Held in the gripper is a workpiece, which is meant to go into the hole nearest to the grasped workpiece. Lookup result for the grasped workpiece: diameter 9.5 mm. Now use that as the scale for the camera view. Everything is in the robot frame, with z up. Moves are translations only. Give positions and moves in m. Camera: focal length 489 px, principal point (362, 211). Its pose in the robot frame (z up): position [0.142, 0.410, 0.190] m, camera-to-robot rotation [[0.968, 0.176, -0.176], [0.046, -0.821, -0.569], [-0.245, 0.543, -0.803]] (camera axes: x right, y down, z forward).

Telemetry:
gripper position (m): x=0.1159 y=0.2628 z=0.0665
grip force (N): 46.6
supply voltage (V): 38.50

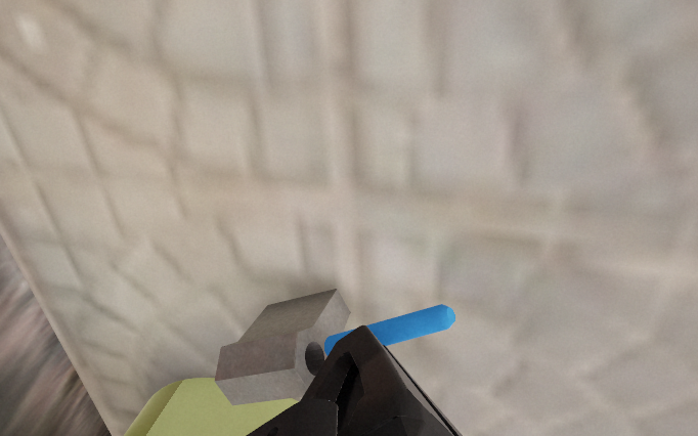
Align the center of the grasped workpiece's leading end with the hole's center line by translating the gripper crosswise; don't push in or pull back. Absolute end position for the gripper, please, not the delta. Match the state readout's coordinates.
x=0.1170 y=0.2609 z=0.0684
